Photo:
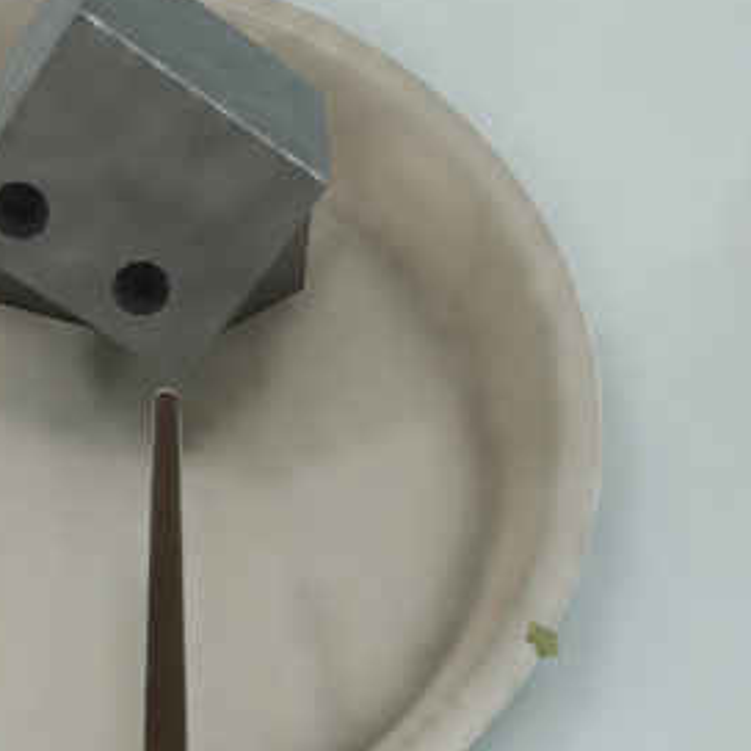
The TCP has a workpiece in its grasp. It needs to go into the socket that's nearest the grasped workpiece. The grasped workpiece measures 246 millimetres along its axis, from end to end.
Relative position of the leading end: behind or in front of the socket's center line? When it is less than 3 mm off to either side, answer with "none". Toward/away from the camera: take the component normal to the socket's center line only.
none
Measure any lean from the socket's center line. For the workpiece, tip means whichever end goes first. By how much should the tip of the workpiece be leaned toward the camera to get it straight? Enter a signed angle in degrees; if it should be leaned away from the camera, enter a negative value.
-6.6°
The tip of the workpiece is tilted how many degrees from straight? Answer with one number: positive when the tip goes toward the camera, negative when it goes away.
+6.6°
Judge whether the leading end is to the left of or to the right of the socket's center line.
right
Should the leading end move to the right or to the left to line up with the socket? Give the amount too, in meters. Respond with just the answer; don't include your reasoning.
left, 0.0047 m
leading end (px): (166, 396)
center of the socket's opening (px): (141, 288)
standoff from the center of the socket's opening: 0.0325 m
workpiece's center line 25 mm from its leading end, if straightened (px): (163, 489)
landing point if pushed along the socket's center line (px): (169, 292)
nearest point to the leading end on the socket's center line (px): (135, 393)
